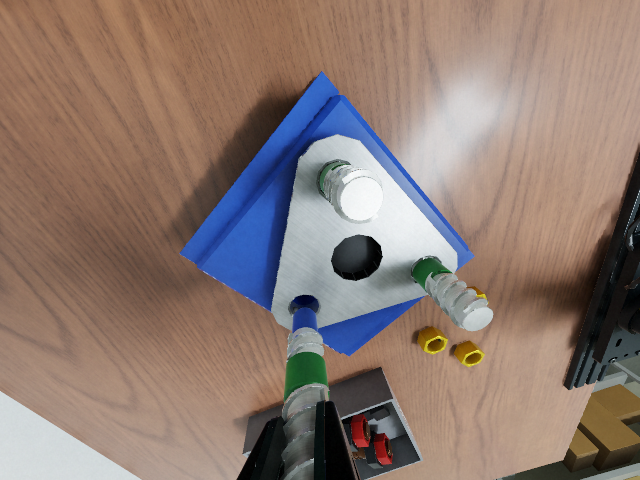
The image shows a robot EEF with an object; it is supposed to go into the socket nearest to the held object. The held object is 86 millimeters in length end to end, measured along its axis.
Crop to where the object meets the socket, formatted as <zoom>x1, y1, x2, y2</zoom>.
<zoom>200, 250, 350, 400</zoom>
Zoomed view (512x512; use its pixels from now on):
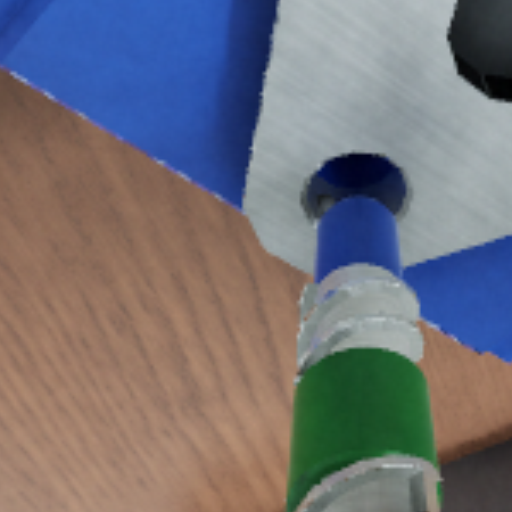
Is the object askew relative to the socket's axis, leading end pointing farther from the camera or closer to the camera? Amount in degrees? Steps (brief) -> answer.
Leading end at (357, 222)
50 mm back along its center line: (363, 471)
If it were straight, that would be at (370, 489)
The difference has a component of 17.3 px closer to the camera
At about 4.68 px/mm, that's 17.3 / 4.68 = 3.7 mm
Its tail end leans asin(3.7 / 50) = 4° that way, so its leading end points farther from the camera
Answer: 4° farther
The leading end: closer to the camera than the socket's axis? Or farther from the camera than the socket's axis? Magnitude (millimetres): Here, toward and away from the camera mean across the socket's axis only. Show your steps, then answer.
Leading end at (357, 222), socket at (357, 197)
Gap along the axis ≈ 8.3 mm
Pushed straight in, it lands at (355, 193)
Its miss has a component of 3.6 px closer to the camera
Scale that way ≈ 3.76 px/mm
Offset = 3.6 / 3.76 = 1.0 mm
Answer: 1.0 mm closer
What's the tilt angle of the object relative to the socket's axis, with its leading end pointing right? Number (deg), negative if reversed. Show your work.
Leading end at (357, 222)
50 mm back along its center line: (363, 471)
If it were straight, that would be at (370, 489)
The difference has a component of 6.3 px left
At about 7.48 px/mm, that's 6.3 / 7.48 = 0.8 mm
Its tail end leans asin(0.8 / 50) = 1° that way, so its leading end points right
Answer: 1
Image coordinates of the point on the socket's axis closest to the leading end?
(358, 225)
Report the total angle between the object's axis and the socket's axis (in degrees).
4
